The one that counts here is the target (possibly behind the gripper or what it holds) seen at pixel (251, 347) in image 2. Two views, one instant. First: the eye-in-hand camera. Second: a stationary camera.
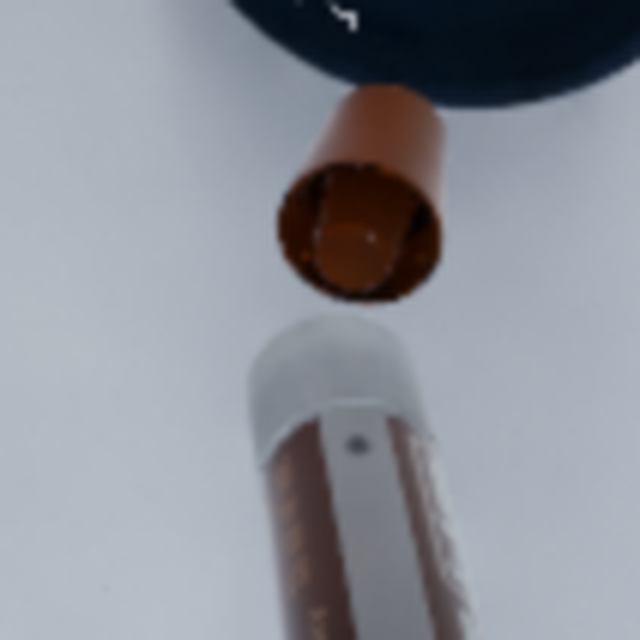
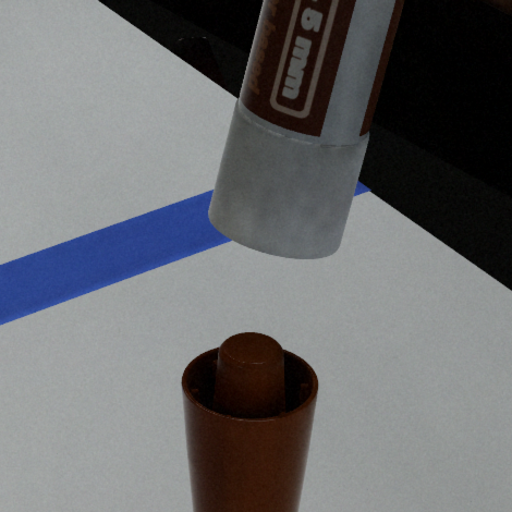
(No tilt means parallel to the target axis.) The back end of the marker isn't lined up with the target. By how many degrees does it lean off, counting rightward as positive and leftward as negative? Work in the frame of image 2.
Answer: +12°
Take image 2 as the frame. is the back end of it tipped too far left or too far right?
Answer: right
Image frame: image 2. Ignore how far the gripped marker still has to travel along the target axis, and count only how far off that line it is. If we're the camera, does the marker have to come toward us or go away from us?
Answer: away from us
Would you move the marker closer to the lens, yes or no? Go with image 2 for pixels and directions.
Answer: No
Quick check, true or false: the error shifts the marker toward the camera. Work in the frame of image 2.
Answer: True
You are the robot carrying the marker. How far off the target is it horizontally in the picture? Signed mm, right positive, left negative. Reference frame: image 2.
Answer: +2.4 mm
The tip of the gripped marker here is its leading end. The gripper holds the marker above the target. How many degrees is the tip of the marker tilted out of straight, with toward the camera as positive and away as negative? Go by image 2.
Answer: +10°
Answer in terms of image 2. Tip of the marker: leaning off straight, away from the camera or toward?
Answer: Toward
